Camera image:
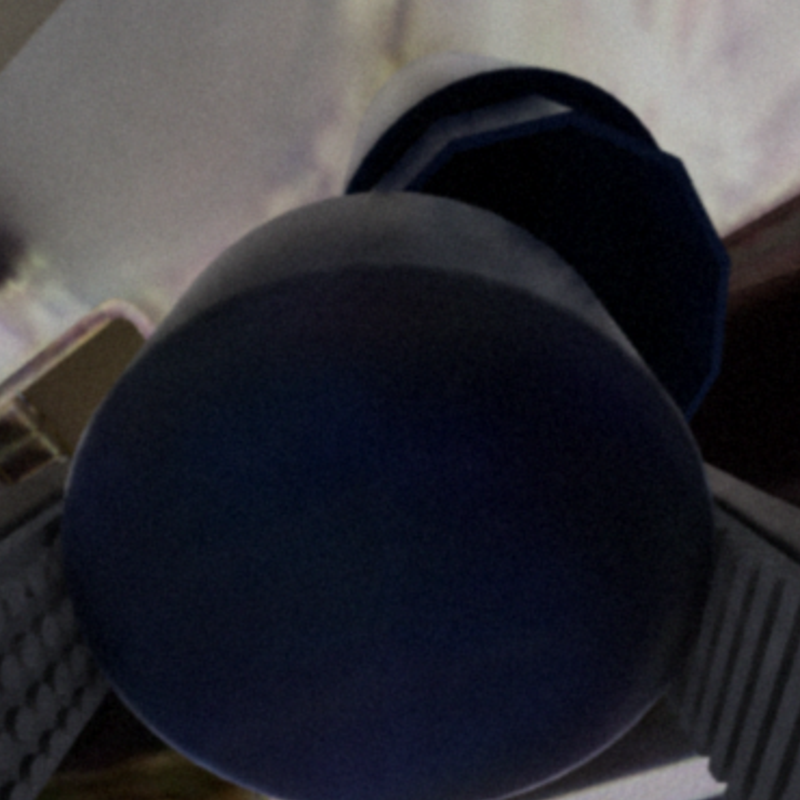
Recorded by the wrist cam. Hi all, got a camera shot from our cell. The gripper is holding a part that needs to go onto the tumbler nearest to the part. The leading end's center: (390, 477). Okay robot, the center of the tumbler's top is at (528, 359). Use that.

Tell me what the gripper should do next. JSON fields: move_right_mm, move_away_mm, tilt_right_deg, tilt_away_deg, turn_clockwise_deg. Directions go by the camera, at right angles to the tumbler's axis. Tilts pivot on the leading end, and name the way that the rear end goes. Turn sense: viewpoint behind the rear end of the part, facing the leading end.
{"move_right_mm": 22.8, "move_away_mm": -2.9, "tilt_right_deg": 1, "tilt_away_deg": 0, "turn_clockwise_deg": 0}
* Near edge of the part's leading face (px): (309, 202)
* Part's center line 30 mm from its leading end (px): (389, 608)
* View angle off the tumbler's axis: 20.7°
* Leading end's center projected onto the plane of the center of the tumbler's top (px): (389, 416)
